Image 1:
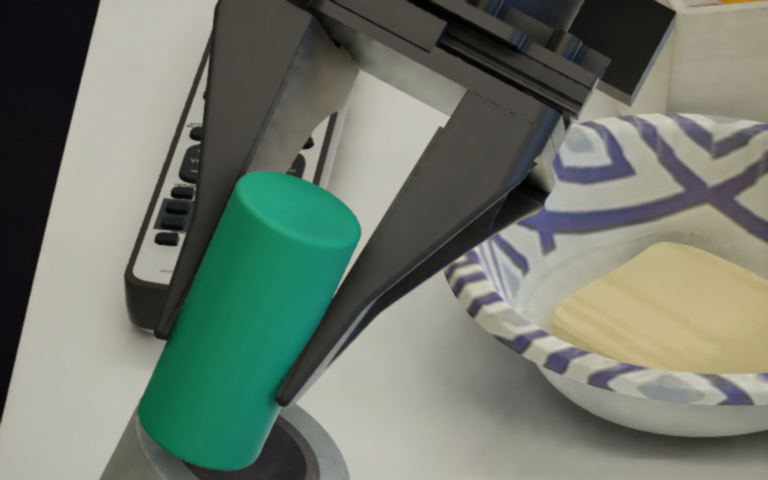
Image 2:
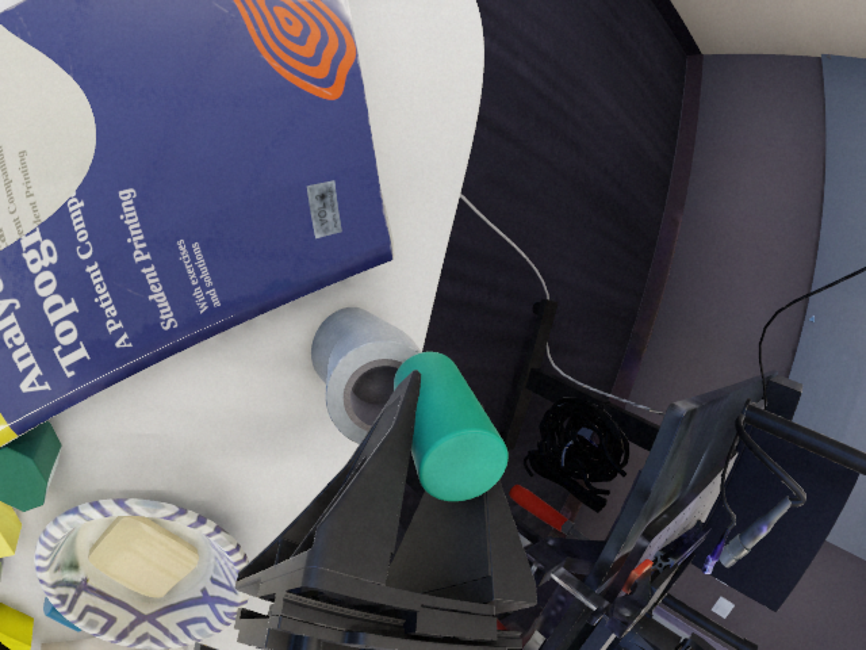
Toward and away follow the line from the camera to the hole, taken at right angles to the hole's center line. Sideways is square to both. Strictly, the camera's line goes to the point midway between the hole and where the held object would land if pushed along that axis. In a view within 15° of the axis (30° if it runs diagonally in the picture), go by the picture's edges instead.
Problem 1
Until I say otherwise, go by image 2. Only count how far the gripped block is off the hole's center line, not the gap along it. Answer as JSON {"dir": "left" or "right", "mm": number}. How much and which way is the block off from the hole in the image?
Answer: {"dir": "right", "mm": 20.5}

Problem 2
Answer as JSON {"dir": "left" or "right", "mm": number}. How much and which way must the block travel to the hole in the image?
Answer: {"dir": "left", "mm": 20.5}

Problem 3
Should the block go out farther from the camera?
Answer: Yes

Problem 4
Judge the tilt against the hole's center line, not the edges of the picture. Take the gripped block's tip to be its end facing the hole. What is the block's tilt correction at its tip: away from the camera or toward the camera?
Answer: The tip needs 7° away from the camera.

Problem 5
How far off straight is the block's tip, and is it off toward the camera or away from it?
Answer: 7°, toward the camera

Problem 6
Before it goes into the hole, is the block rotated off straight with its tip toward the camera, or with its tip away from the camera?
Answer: It's rotated with its tip toward the camera.
